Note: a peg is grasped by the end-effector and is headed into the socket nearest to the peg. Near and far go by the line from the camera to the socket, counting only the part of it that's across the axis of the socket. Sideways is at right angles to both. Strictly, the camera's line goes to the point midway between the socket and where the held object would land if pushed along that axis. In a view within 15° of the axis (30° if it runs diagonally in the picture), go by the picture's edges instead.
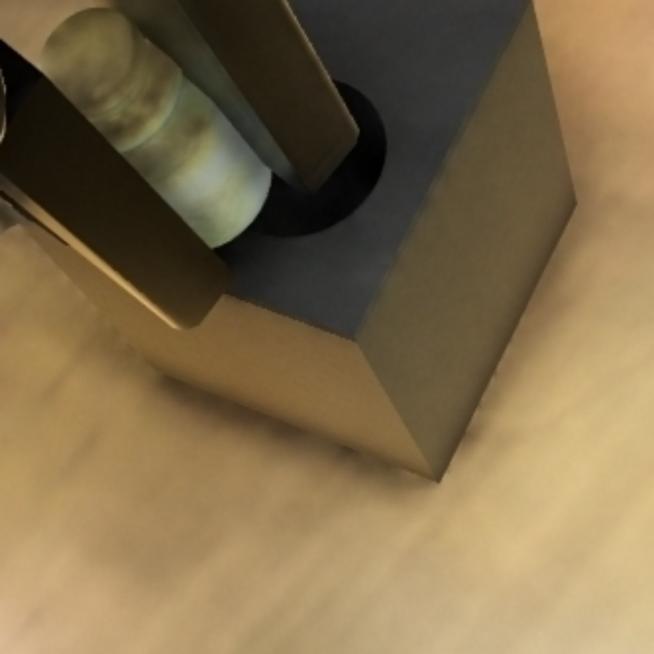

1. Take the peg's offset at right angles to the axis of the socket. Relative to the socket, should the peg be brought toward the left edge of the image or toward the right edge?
It should be brought toward the right edge.
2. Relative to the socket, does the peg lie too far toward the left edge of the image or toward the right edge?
It lies too far toward the left edge.
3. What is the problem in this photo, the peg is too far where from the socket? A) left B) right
A
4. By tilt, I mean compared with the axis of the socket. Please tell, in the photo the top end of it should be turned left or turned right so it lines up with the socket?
right
